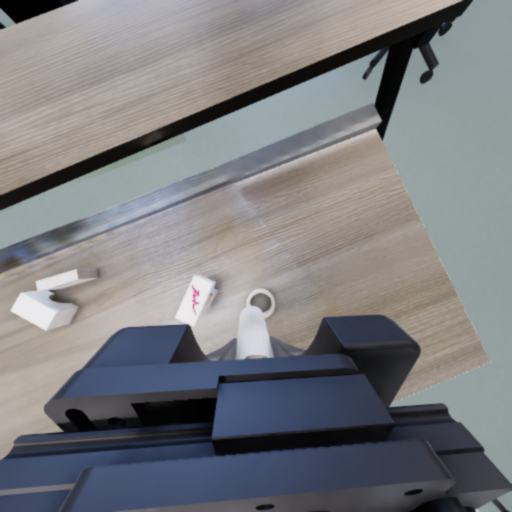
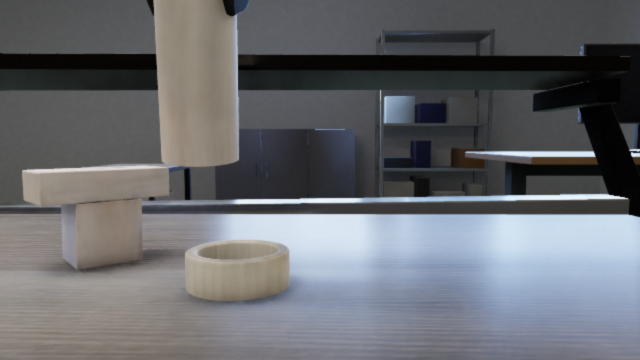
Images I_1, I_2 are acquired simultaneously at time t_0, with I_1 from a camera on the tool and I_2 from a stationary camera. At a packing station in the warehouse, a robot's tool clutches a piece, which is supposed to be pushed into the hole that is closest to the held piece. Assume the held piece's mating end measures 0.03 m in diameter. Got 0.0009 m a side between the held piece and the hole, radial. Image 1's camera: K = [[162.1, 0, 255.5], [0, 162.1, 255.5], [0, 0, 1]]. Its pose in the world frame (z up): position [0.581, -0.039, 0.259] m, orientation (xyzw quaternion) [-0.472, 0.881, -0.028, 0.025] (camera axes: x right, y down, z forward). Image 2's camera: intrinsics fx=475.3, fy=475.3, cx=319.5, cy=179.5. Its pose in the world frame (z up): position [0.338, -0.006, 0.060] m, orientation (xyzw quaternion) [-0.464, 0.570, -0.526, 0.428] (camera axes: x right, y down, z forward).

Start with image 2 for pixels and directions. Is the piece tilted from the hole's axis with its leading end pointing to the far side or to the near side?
Far side

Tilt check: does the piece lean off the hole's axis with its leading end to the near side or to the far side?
Far side

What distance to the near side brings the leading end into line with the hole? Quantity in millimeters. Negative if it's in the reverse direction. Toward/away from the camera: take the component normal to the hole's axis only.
-0.2

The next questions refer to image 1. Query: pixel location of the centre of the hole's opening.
[260, 304]

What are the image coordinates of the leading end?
[251, 317]

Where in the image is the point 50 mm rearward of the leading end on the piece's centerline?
[253, 340]

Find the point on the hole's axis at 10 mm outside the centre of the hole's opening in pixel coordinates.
[260, 305]

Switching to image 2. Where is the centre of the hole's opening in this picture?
[238, 249]

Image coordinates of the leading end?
[201, 159]

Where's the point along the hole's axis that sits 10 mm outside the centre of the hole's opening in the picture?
[237, 225]

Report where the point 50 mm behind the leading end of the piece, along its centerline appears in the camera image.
[196, 29]

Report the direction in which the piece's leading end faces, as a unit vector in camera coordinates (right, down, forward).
[-0.02, 0.97, 0.22]

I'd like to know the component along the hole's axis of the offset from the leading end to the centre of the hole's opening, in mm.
37.2 mm

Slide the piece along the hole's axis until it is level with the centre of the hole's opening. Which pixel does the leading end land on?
[203, 250]

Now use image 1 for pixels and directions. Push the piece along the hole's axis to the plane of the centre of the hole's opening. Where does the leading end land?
[252, 309]
